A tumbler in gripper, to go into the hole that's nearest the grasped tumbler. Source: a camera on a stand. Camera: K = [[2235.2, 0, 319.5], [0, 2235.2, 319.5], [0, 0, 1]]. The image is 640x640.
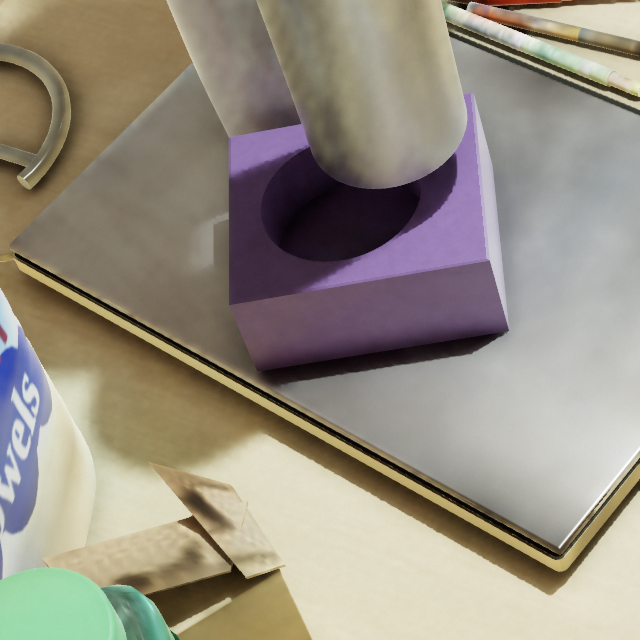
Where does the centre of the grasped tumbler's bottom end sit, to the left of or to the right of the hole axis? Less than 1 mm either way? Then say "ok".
right
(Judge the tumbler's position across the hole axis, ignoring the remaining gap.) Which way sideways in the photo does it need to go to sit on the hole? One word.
left
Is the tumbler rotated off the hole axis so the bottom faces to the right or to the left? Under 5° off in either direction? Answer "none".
none
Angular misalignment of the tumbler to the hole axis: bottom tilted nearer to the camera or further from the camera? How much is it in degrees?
0°
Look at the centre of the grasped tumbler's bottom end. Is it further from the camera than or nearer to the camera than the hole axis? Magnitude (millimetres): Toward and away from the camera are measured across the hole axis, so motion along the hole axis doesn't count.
6.2 mm further
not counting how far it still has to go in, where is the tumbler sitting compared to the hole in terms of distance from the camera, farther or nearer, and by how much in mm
farther, 6.2 mm
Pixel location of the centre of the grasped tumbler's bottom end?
[389, 130]
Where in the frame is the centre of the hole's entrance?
[340, 197]
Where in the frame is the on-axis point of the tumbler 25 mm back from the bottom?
[377, 92]
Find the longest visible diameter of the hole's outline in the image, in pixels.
164
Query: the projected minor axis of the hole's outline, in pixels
120
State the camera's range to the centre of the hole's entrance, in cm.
102.3 cm
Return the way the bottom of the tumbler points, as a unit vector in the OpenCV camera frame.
[0.22, 0.61, 0.76]
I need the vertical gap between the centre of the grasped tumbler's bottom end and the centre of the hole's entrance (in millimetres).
25.0
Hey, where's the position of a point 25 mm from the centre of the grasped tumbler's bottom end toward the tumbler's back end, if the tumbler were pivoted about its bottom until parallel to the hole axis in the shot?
[377, 92]
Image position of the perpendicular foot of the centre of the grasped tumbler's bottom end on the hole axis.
[328, 161]
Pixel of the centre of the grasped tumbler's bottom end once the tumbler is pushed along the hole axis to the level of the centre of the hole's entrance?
[400, 167]
